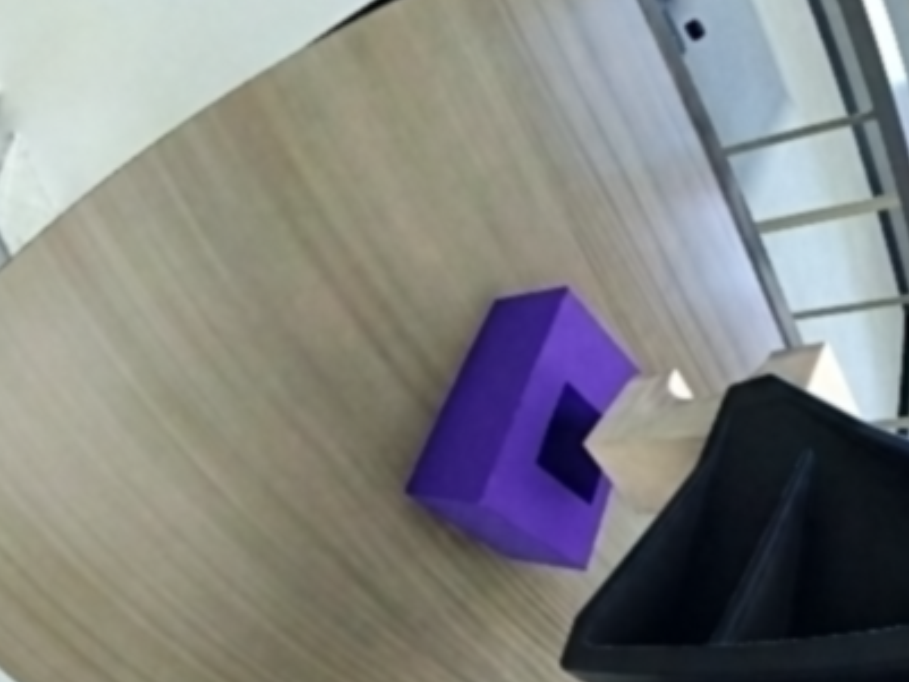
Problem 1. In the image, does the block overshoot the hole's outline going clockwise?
Yes.
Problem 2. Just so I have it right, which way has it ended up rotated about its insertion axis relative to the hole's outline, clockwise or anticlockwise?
Clockwise
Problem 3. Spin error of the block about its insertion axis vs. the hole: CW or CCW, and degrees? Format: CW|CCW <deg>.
CW 17
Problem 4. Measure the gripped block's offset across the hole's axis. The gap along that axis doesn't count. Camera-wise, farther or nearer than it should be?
Nearer
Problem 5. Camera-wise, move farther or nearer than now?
Farther
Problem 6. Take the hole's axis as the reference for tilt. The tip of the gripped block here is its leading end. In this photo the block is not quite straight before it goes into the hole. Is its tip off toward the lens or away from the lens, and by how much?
Away from the lens, 8°
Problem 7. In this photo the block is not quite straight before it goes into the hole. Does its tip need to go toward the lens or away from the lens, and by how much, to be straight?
Toward the lens, 8°
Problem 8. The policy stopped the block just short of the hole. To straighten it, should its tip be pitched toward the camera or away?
Its tip should be pitched toward the camera.
